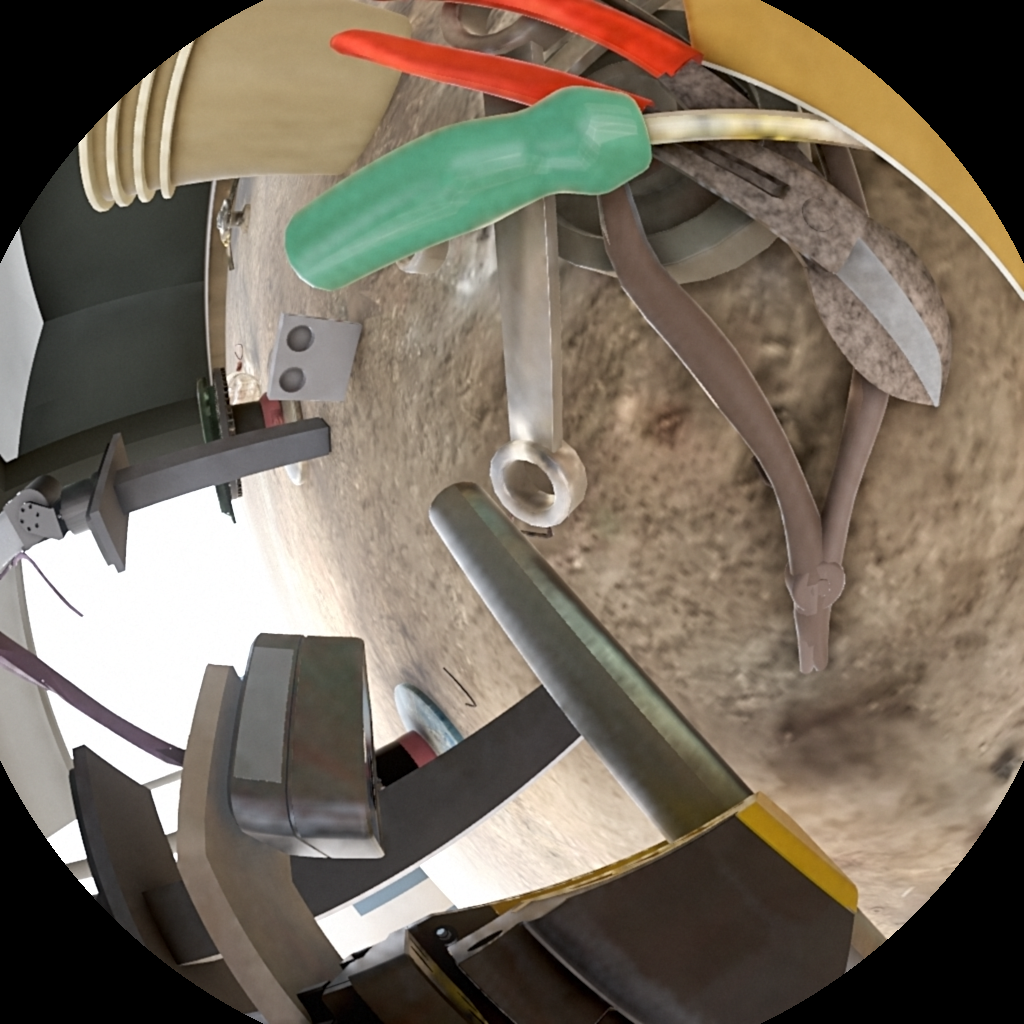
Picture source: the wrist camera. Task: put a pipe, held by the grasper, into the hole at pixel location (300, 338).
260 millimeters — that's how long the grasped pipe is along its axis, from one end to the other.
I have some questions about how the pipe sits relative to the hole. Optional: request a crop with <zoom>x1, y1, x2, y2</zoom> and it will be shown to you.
<zoom>150, 190, 700, 740</zoom>
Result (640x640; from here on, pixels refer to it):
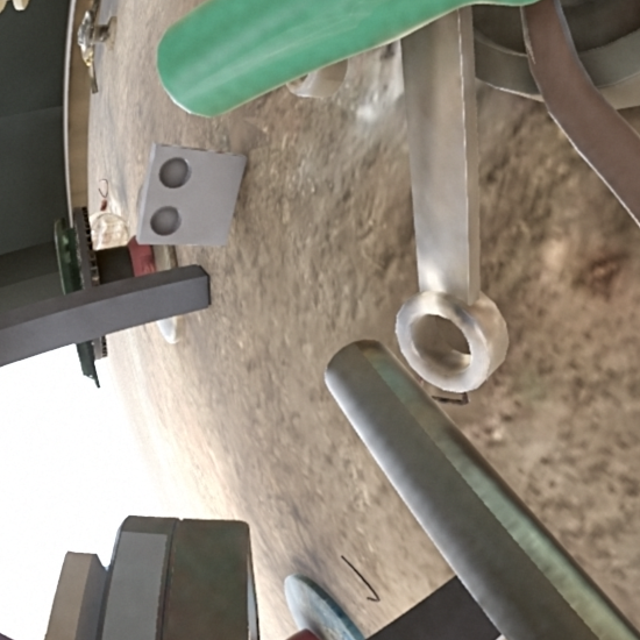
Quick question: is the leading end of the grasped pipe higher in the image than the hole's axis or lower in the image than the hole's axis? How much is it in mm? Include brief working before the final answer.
Leading end at [357, 367], hole at [175, 173]
Gap along the axis ≈ 266.3 mm
Pushed straight in, it lands at [171, 192]
Its miss has a component of 16.7 px down in the image
Scale that way ≈ 1.15 px/mm
Offset = 16.7 / 1.15 = 14.5 mm
Answer: Lower, 14.5 mm
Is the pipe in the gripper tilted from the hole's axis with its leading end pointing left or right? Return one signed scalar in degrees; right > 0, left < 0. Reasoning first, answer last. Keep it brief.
Leading end at [357, 367]
50 mm back along its center line: [429, 460]
If it were straight, that would be at [452, 451]
The difference has a component of 26.6 px left
At about 3.0 px/mm, that's 26.6 / 3.0 = 8.9 mm
Its tail end leans asin(8.9 / 50) = 10° that way, so its leading end points right
Answer: 10
